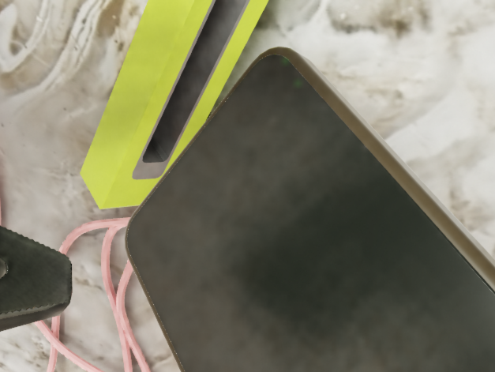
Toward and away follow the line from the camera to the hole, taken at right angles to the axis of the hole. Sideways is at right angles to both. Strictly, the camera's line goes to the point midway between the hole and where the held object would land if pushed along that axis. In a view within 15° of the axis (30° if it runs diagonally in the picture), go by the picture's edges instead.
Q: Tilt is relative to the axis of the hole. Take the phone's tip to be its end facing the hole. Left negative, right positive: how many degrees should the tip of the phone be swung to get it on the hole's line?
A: -2°

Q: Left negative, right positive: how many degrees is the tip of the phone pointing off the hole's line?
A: 2°

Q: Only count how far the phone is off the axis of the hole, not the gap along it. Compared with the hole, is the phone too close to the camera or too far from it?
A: Too close

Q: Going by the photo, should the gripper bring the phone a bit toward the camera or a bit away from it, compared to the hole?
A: A bit away from the camera, 7.6 mm.

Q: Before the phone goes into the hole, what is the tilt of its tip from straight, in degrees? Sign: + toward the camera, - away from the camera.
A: -5°

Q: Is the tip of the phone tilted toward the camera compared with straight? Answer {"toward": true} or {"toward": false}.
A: {"toward": false}

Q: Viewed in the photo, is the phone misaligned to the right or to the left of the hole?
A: Left

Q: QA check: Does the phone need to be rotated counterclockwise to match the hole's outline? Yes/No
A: Yes

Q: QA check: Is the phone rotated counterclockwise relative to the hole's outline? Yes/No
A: No

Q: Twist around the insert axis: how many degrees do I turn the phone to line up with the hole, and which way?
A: 14°, counterclockwise
